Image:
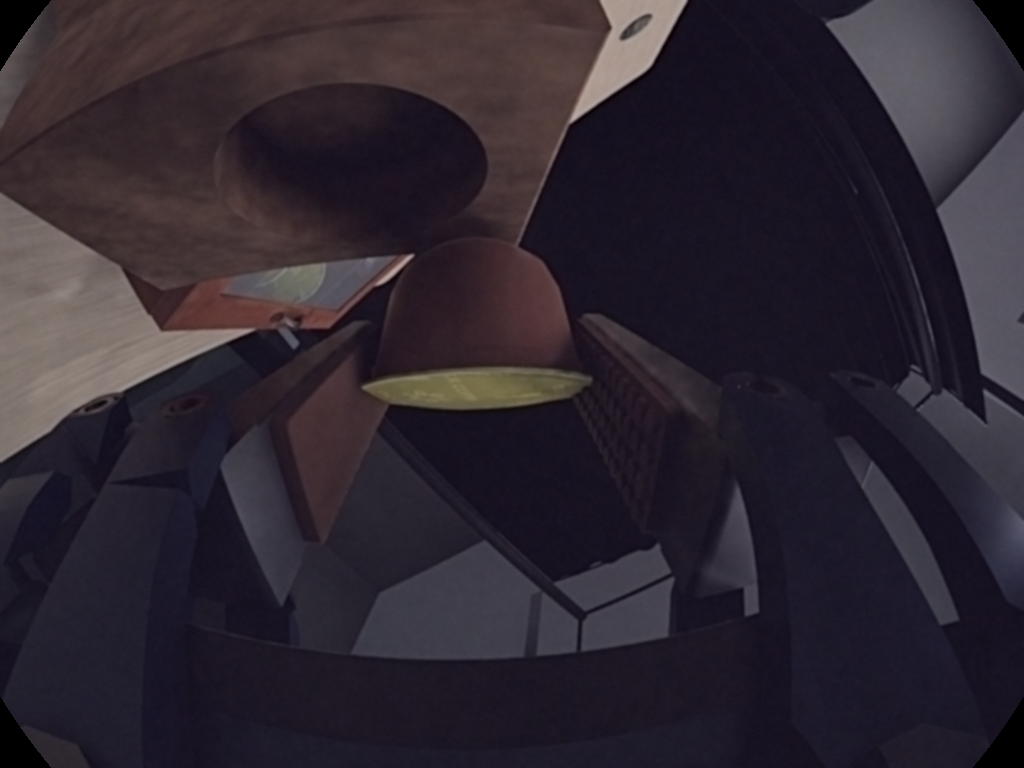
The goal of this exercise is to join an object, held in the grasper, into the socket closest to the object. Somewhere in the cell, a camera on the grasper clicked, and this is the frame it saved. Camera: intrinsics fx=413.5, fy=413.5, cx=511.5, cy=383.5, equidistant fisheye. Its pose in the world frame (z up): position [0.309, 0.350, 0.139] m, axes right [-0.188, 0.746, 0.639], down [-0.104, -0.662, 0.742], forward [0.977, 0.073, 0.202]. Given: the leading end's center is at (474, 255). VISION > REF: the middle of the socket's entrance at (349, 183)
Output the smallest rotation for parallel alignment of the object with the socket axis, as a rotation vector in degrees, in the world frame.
[-4, 3, 1]

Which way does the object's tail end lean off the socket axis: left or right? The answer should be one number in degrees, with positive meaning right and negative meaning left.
-4

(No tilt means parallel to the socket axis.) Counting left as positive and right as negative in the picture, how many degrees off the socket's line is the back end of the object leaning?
4°

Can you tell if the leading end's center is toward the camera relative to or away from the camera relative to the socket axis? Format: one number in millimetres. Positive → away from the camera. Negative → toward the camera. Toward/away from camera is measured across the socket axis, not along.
31.4

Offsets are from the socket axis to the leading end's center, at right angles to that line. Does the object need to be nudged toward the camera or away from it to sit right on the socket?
Toward it

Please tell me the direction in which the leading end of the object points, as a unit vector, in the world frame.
[0.26, 0.63, -0.73]

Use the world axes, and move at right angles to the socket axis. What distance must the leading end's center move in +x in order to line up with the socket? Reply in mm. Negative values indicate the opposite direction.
-31.1

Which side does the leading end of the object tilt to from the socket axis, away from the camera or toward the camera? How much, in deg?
away, 3 degrees

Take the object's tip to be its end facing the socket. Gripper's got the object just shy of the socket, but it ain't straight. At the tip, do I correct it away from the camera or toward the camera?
Toward

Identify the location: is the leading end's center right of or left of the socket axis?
right

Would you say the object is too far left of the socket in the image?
No
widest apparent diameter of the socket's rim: 274 px
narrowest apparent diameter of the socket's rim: 159 px
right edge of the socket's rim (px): (486, 176)
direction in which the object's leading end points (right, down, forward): [-0.04, -0.99, 0.15]
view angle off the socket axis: 56 degrees
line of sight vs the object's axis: 63 degrees
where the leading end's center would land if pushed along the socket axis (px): (474, 248)
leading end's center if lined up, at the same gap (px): (348, 192)
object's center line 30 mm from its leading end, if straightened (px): (485, 376)
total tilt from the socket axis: 5 degrees
